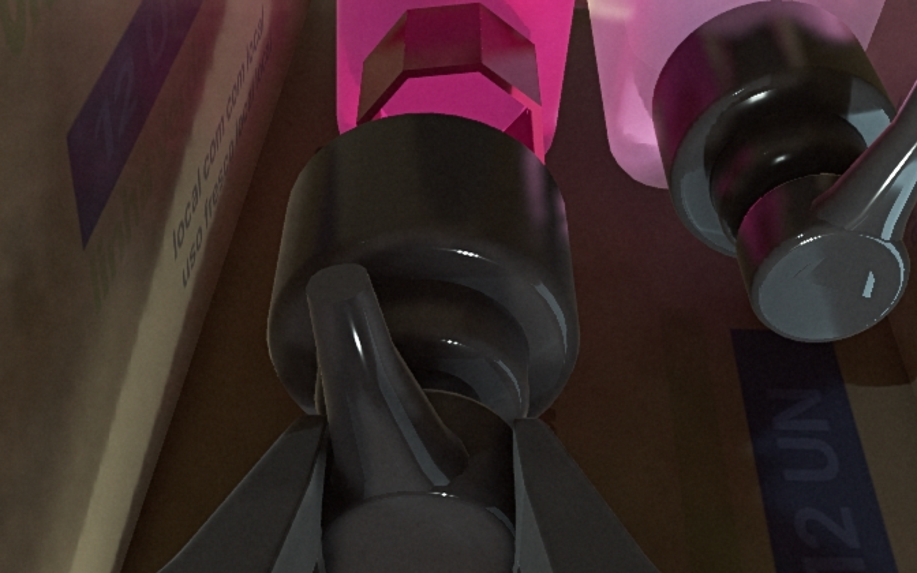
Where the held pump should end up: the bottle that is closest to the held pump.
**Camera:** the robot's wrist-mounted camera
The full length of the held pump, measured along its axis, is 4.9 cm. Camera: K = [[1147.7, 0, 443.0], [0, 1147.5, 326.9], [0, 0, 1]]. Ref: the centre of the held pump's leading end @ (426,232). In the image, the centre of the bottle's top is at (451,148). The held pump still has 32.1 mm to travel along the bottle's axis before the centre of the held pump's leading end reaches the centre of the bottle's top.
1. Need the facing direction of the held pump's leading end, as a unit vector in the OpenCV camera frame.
[0.00, -0.68, 0.73]
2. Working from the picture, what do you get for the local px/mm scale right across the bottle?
6.6
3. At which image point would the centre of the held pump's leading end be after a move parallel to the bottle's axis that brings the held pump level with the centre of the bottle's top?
(431,100)
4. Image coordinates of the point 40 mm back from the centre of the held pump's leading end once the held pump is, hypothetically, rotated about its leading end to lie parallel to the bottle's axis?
(417,473)
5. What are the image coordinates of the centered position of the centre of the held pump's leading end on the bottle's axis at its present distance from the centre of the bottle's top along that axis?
(450,282)
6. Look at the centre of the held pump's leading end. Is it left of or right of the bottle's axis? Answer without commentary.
left
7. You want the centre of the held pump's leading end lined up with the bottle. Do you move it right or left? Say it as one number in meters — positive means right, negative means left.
+0.0032
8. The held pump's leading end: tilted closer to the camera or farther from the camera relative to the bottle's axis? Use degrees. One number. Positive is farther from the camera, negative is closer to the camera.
-1.6
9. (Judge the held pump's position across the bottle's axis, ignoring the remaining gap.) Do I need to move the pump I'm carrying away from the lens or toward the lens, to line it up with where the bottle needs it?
I need to move it away from the lens.
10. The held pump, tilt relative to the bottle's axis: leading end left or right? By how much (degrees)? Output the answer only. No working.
left, 0.4 degrees
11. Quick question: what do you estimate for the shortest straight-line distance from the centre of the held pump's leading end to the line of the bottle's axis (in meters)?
0.0087 m
